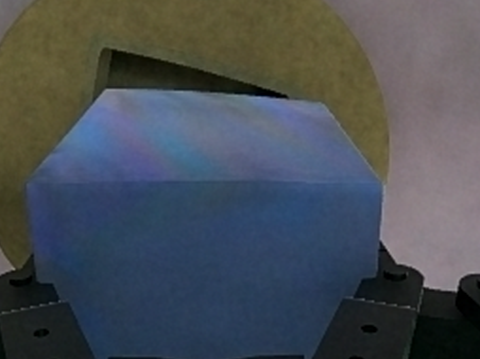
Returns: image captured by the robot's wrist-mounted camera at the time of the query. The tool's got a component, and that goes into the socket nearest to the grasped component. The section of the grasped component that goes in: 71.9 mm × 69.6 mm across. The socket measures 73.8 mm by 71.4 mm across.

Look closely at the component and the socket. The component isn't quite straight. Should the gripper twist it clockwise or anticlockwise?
clockwise
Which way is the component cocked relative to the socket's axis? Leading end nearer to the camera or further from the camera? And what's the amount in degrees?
Nearer, 1 degree
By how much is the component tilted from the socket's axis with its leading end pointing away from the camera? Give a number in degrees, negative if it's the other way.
-1
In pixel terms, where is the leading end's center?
(213, 203)
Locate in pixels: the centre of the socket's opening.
(175, 165)
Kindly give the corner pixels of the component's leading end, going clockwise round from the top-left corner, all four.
(104, 88), (330, 97), (308, 303), (109, 297)
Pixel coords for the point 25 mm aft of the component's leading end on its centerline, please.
(212, 233)
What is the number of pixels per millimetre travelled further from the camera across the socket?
2.6
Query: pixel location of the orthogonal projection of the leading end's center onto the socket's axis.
(169, 191)
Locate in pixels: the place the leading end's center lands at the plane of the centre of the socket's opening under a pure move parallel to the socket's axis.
(213, 175)
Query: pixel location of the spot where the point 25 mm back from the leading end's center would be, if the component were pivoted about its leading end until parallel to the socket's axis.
(212, 232)
